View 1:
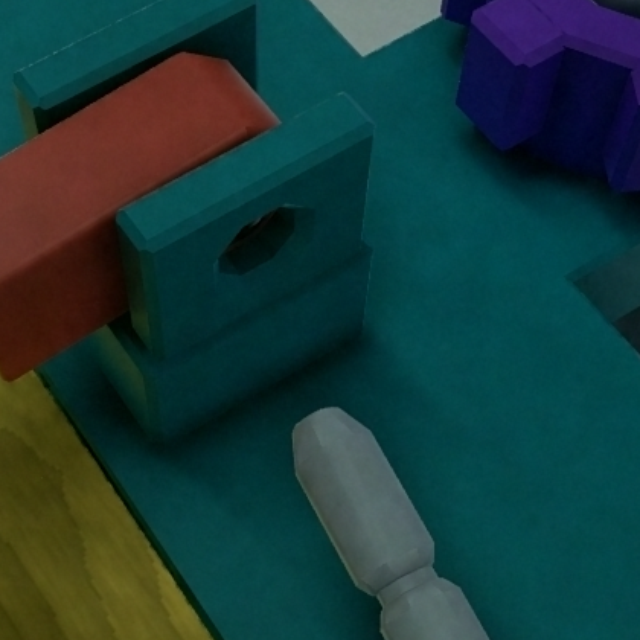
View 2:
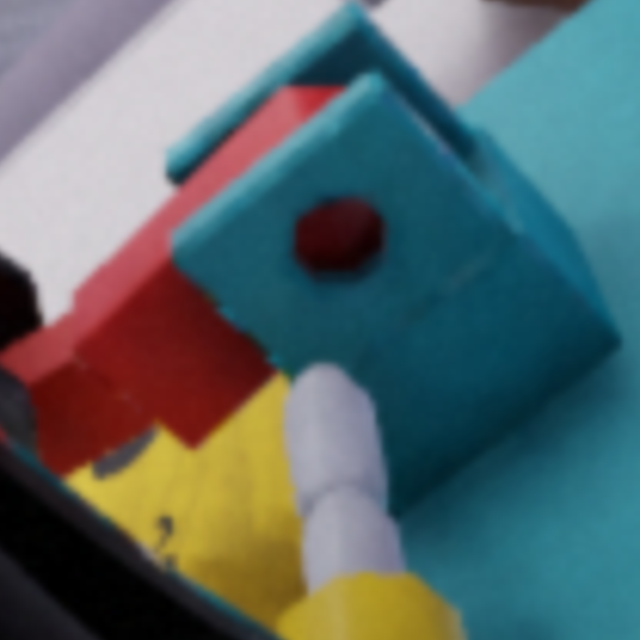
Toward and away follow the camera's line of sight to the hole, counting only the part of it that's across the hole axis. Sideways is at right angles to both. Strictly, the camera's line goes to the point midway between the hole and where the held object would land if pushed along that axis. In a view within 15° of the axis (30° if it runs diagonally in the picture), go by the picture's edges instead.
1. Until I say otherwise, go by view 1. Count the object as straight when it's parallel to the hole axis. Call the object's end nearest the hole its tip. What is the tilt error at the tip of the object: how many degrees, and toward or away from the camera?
6° toward the camera
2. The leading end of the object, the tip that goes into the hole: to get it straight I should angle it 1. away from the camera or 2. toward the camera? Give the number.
1
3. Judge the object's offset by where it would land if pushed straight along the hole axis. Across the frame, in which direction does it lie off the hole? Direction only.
left
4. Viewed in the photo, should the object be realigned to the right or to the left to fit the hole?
Right
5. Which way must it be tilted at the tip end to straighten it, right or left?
left
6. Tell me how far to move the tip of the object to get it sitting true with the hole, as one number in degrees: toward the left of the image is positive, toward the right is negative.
7°
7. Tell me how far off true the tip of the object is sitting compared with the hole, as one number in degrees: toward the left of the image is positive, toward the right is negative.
-7°
